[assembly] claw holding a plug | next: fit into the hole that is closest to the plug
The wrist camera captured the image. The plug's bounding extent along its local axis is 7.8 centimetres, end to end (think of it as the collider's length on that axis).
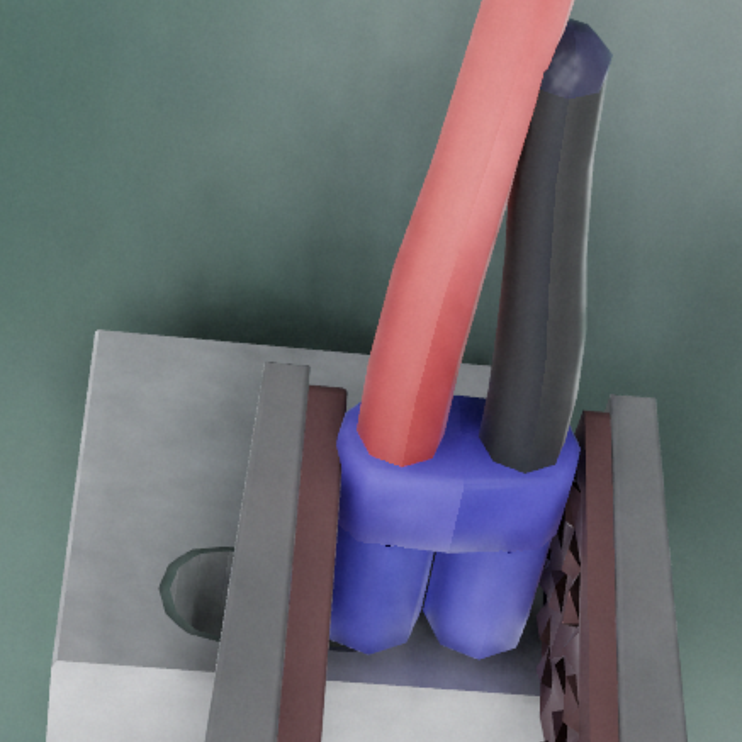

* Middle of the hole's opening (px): (285, 597)
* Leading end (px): (420, 616)
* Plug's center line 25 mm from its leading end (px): (462, 430)
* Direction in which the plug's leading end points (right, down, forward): [-0.09, 0.68, 0.73]
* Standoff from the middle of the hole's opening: 1.6 mm
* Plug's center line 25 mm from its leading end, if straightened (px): (473, 384)
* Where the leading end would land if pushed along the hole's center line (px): (417, 629)
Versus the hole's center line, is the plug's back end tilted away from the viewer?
No
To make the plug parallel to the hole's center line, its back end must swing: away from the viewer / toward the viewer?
Away
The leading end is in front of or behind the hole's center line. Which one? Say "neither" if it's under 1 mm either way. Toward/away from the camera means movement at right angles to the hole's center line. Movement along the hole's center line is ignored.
neither
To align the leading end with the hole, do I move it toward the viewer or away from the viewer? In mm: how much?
0.5 mm away
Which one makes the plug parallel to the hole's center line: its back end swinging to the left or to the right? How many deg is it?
0.8° right
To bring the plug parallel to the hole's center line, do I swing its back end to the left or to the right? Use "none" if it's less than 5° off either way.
none
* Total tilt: 12.1°
